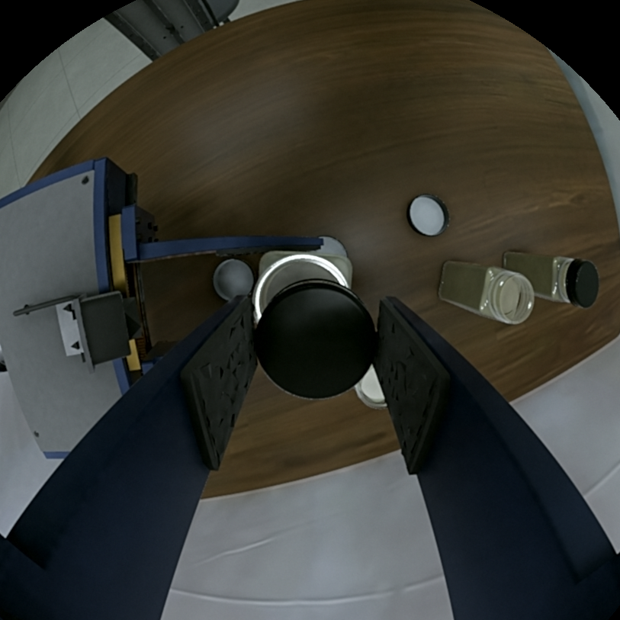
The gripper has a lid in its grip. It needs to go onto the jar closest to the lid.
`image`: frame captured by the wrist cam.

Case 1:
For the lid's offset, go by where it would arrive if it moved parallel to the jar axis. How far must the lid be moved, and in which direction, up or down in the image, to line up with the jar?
10.4 mm up
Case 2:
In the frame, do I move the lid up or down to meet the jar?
up
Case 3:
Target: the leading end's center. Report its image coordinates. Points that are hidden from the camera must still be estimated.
[316, 335]
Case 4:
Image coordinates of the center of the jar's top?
[301, 305]
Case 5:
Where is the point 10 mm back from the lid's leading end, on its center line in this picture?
[315, 343]
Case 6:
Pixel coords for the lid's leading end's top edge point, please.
[316, 278]
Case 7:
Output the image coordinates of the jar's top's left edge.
[252, 305]
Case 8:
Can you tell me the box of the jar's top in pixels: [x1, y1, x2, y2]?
[253, 256, 350, 352]
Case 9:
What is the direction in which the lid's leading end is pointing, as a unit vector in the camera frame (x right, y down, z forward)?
[0.06, -0.35, 0.94]
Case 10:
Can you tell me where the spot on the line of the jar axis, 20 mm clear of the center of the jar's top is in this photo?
[297, 316]
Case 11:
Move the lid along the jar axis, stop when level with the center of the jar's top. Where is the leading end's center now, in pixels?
[316, 333]
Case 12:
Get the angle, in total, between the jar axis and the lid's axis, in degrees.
1°
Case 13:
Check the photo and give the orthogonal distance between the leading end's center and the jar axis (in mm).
11.7 mm
